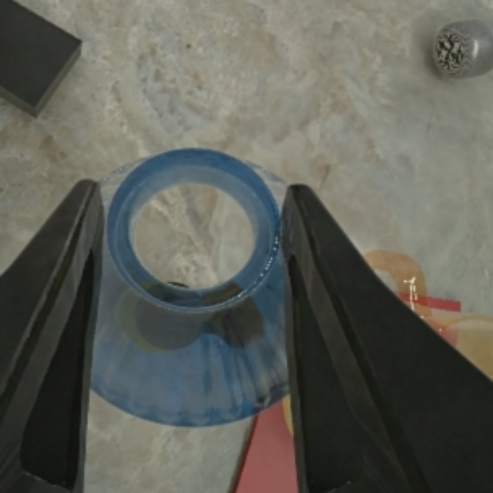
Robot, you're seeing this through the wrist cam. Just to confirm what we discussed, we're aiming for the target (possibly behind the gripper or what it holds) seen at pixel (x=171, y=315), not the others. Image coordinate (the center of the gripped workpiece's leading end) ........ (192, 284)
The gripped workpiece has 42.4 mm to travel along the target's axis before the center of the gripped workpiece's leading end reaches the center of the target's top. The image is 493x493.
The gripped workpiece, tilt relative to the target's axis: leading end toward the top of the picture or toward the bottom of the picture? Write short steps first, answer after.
Leading end at (192, 284)
50 mm back along its center line: (192, 256)
If it were straight, that would be at (243, 270)
The difference has a component of 13.5 px toward the top of the picture
At about 4.12 px/mm, that's 13.5 / 4.12 = 3.3 mm
Its rear end leans asin(3.3 / 50) = 4° that way, so its leading end points toward the bottom of the picture
=> Down

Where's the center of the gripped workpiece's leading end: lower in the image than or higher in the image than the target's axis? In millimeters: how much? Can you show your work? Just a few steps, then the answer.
Leading end at (192, 284), target at (171, 315)
Gap along the axis ≈ 42.4 mm
Pushed straight on, it lands at (167, 290)
Its miss has a component of 25.1 px toward the top of the picture
Scale that way ≈ 2.37 px/mm
Offset = 25.1 / 2.37 = 10.6 mm
=> Higher, 10.6 mm

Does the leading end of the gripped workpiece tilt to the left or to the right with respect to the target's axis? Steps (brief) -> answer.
Leading end at (192, 284)
50 mm back along its center line: (192, 256)
If it were straight, that would be at (243, 270)
The difference has a component of 48.8 px to the left
At about 4.17 px/mm, that's 48.8 / 4.17 = 11.7 mm
Its rear end leans asin(11.7 / 50) = 14° that way, so its leading end points to the right
=> Right

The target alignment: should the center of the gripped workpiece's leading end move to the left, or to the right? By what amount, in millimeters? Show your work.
Leading end at (192, 284), target at (171, 315)
Gap along the axis ≈ 42.4 mm
Pushed straight on, it lands at (167, 290)
Its miss has a component of 5.1 px to the left
Scale that way ≈ 2.48 px/mm
Offset = 5.1 / 2.48 = 2.1 mm
=> Right, 2.1 mm
